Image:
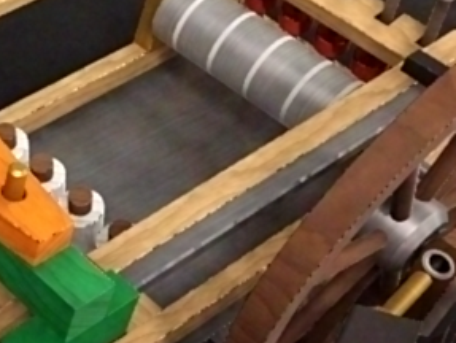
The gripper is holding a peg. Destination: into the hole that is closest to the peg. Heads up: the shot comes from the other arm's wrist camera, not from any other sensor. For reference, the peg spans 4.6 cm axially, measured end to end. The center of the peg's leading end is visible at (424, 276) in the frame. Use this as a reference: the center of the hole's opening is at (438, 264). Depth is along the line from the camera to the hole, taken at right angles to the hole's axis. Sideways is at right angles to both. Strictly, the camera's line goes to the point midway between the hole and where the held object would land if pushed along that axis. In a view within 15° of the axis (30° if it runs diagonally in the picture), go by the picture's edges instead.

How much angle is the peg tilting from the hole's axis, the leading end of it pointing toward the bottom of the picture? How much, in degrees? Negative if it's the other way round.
-7

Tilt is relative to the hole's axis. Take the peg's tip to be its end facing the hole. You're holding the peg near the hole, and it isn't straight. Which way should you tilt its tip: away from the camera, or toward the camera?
away

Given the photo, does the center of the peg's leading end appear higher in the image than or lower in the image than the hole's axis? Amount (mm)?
0 mm
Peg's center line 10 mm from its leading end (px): (403, 298)
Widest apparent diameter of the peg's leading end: 20 px
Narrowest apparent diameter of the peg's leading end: 12 px
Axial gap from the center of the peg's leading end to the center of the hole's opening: 7 mm
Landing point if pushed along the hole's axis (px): (440, 264)
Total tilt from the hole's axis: 9°
